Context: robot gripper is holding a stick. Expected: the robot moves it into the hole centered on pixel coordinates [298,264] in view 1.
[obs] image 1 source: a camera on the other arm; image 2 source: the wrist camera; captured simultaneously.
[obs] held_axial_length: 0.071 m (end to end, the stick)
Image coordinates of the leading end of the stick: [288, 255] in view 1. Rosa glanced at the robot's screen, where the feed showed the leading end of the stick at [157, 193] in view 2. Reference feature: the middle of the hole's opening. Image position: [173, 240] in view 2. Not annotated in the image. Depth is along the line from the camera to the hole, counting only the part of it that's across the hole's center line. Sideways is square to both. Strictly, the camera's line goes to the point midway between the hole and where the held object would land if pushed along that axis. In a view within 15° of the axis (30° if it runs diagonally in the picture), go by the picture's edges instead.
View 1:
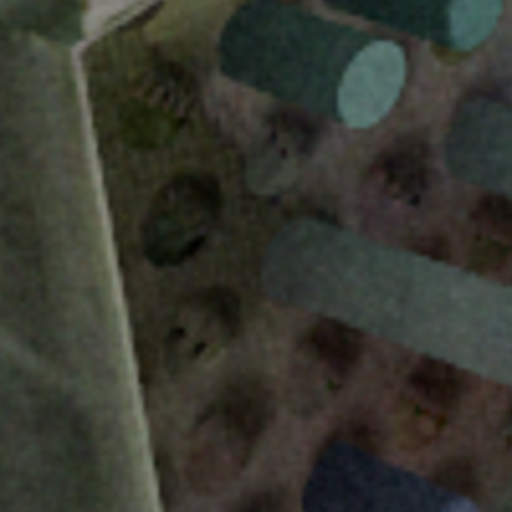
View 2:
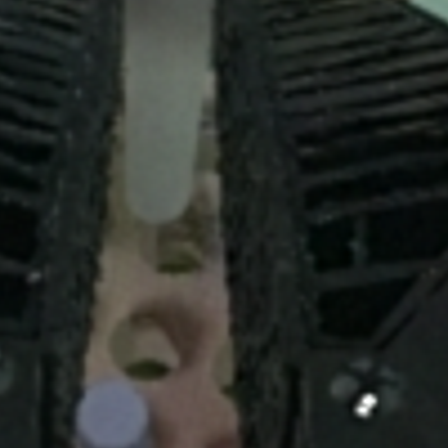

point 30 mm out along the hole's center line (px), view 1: [496, 347]
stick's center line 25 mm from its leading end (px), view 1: [460, 317]
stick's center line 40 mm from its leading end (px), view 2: [167, 42]
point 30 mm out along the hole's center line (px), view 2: [174, 140]
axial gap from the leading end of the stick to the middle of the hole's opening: 3.1 mm
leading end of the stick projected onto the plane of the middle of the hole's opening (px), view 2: [157, 203]
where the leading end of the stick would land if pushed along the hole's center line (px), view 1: [268, 247]
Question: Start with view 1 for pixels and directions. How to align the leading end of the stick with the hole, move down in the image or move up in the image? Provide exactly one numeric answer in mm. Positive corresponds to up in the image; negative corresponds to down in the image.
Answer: -0.4
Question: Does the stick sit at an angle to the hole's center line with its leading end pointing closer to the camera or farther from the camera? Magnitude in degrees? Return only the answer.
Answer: closer, 0.6 degrees
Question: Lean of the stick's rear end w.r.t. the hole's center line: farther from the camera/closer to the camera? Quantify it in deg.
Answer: farther, 0.6 degrees
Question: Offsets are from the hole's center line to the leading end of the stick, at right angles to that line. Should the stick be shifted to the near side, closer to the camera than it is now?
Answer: No
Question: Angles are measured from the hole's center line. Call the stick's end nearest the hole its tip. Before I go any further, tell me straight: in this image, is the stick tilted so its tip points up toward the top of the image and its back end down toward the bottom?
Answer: No
